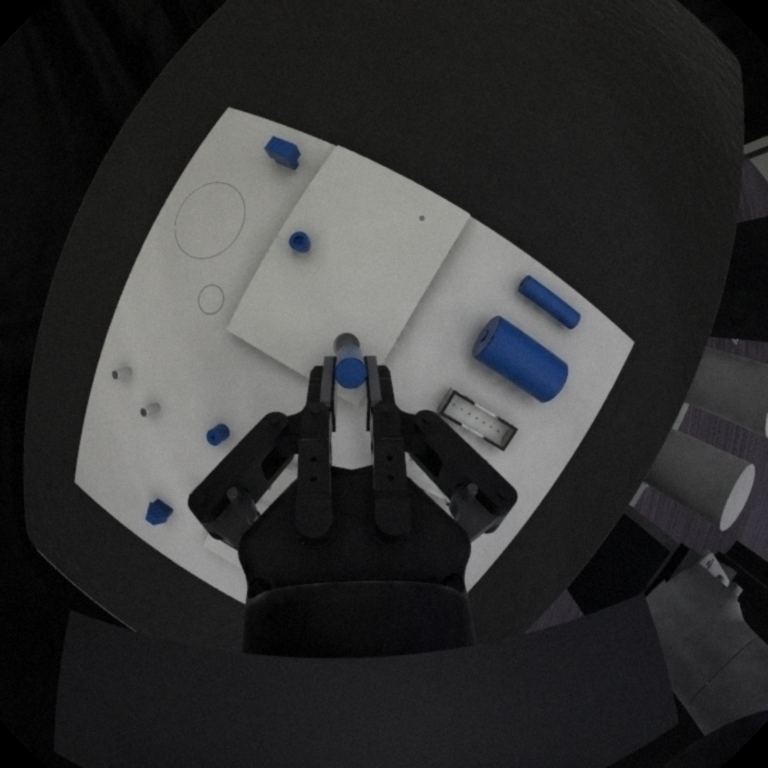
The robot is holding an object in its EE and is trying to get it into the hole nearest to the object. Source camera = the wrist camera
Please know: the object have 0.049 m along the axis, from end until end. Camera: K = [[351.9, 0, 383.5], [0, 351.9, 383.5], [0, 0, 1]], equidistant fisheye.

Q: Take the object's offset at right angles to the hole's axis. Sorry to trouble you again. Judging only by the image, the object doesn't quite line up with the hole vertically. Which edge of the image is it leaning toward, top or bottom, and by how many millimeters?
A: Bottom, 6.2 mm
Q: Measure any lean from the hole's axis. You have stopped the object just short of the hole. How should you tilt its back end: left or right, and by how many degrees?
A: Left, 6°
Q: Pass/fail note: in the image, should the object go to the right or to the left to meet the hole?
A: To the left
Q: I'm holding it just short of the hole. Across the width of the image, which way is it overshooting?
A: To the right.
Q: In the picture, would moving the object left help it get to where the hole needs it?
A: Yes
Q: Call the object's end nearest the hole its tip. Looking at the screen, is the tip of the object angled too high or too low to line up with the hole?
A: Too high
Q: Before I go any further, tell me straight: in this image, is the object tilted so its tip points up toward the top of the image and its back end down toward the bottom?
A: Yes
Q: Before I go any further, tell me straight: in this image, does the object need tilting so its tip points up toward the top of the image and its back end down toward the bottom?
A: No
